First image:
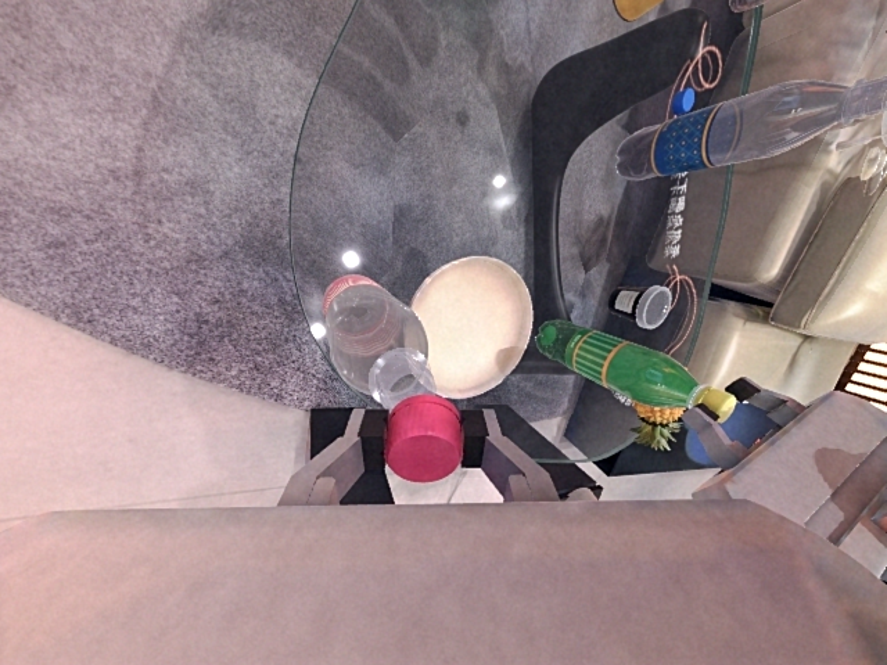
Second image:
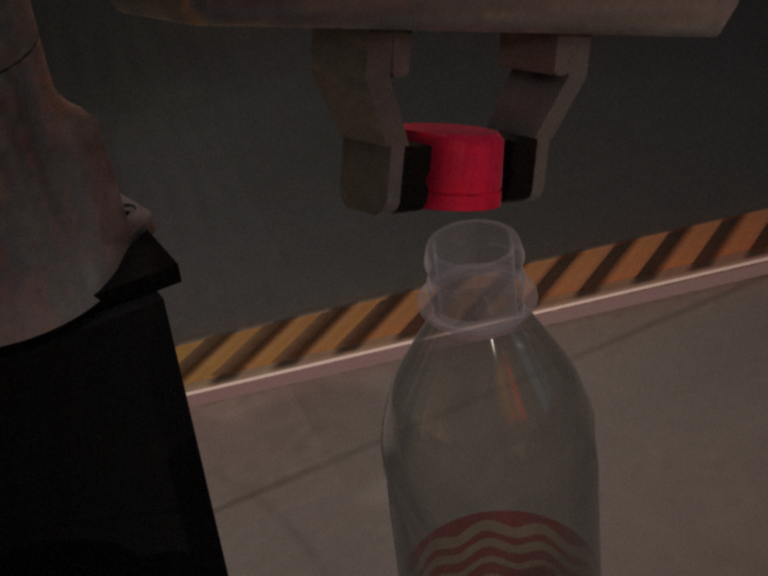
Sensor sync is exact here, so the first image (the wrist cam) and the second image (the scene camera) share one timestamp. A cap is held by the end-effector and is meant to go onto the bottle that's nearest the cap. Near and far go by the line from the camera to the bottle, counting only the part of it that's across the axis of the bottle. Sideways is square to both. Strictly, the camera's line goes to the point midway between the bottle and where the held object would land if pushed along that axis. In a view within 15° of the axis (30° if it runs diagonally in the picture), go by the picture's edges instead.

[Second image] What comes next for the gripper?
Tilt the cap's tail end 9° left and 21° towards the camera, pivoting on its leading end. Shift the cap 7.1 mm right and 4.3 mm towards the camera. Then slide it straight on.
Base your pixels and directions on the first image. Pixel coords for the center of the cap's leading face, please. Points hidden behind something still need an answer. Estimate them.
(424, 422)
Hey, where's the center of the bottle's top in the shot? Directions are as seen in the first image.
(411, 394)
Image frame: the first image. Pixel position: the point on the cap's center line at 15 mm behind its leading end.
(424, 450)
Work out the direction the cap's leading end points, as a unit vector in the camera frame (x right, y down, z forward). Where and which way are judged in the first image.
[-0.05, -0.47, 0.88]
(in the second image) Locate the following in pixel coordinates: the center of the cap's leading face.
(442, 201)
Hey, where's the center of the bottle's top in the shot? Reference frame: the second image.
(472, 243)
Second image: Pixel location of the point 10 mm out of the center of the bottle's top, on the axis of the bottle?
(470, 211)
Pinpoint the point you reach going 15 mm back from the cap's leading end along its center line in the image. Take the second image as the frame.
(446, 145)
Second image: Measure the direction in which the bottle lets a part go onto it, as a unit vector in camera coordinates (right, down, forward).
[0.10, 0.83, 0.55]
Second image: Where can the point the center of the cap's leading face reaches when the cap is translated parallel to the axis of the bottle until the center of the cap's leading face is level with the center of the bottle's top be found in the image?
(445, 237)
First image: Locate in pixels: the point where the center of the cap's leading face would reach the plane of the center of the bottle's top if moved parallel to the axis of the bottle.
(416, 408)
